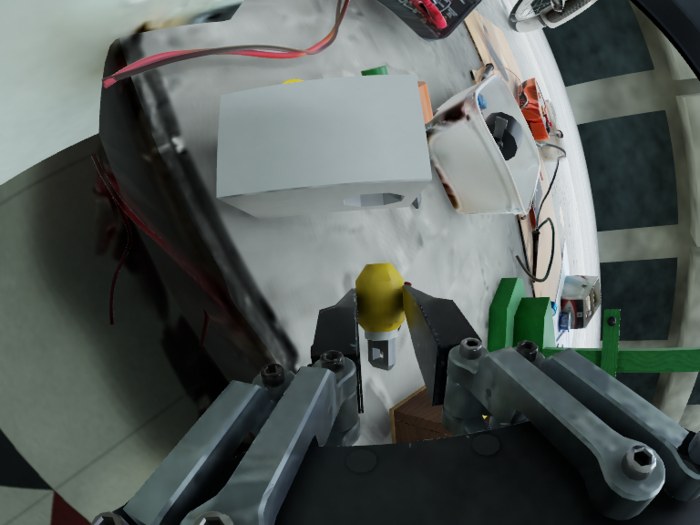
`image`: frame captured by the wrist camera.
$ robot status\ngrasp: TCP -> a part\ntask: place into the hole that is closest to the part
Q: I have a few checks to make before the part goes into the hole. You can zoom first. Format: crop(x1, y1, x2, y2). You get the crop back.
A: crop(260, 100, 530, 370)
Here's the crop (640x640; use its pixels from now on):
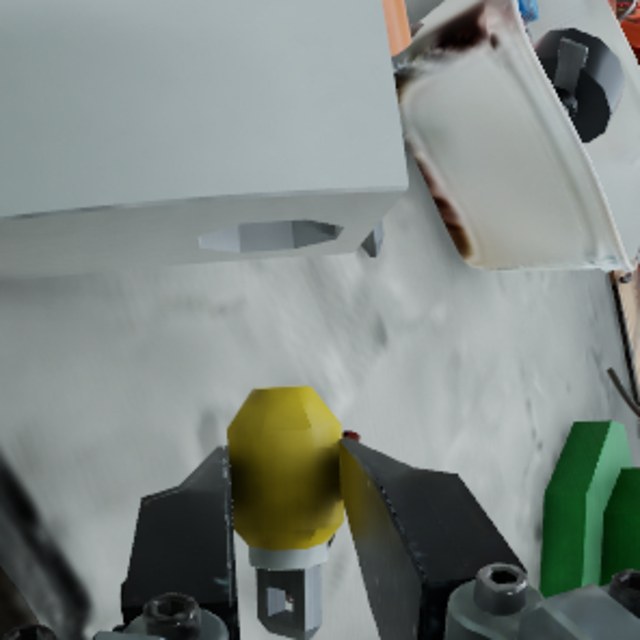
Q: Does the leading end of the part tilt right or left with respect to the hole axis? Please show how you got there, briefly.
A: Leading end at [281, 386]
30 mm back along its center line: [287, 551]
If it were straight, that would be at [292, 552]
The difference has a component of 4.8 px left
At about 5.52 px/mm, that's 4.8 / 5.52 = 0.9 mm
Its rear end leans asin(0.9 / 30) = 2° that way, so its leading end points right
Answer: right
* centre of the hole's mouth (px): [270, 237]
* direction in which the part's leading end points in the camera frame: [-0.04, -1.00, -0.01]
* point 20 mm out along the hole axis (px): [279, 349]
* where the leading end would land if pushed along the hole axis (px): [270, 239]
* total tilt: 2 degrees
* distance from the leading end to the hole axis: 2.2 mm
